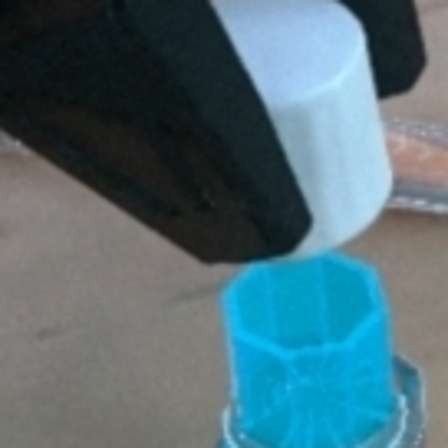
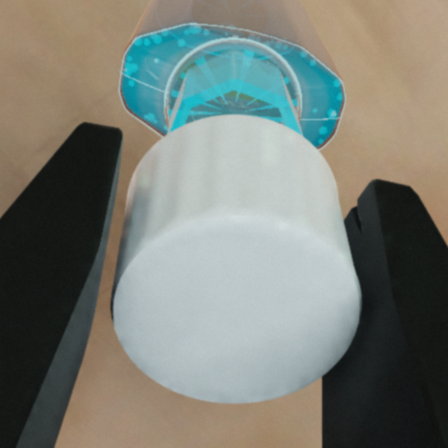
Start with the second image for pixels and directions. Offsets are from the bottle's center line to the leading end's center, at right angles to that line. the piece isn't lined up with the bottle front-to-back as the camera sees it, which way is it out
back, away from the camera
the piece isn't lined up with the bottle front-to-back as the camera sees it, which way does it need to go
forward, toward the camera
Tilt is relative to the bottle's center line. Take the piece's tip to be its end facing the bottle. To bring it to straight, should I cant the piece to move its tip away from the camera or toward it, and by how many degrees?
Tip away from the camera, 5°
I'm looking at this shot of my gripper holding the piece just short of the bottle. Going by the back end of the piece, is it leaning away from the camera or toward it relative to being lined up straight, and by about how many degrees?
Away from the camera, 5°
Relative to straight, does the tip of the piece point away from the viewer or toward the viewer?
toward
